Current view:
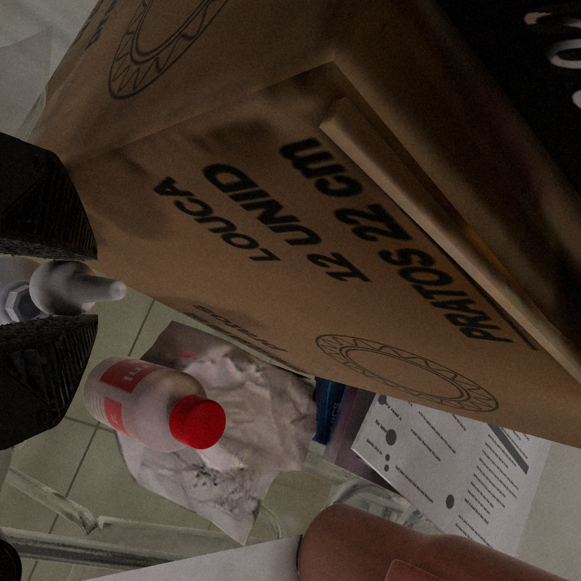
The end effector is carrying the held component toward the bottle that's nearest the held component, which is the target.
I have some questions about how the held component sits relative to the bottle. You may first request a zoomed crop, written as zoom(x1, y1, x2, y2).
zoom(0, 200, 190, 390)
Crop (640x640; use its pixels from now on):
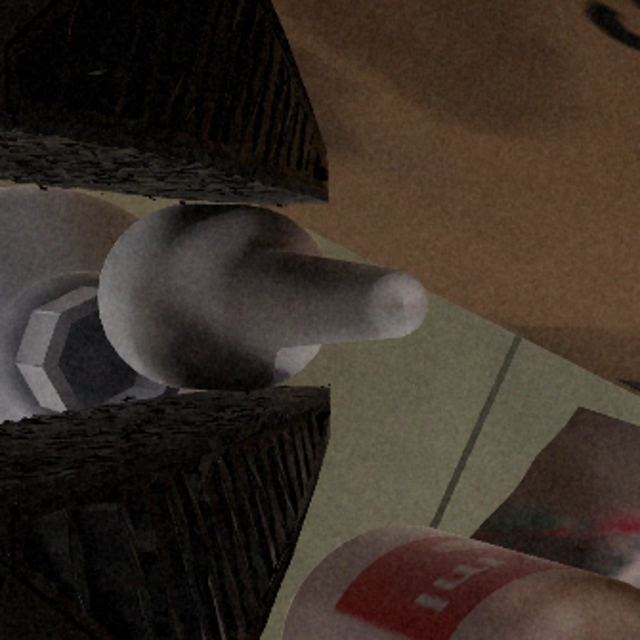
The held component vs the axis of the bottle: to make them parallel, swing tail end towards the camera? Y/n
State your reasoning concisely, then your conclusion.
If it were straight, the held component would be seen about 17° from end-on
It's seen about 25° from end-on
Its tail end leans 25 - 17 = 8° away from the camera, so its leading end points towards the camera
So: Yes
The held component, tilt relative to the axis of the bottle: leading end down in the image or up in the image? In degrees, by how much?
1° down
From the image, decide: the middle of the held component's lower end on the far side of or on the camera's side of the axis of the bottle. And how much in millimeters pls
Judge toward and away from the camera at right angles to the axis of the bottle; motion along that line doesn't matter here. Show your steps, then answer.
Leading end at (188, 296), bottle at (118, 358)
Gap along the axis ≈ 5.7 mm
Pushed straight on, it lands at (171, 295)
Its miss has a component of 43.1 px away from the camera
Scale that way ≈ 9.87 px/mm
Offset = 43.1 / 9.87 = 4.4 mm
So: 4.4 mm to the far side
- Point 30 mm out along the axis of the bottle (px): (213, 373)
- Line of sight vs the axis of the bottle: 16°
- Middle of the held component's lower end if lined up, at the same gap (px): (134, 361)
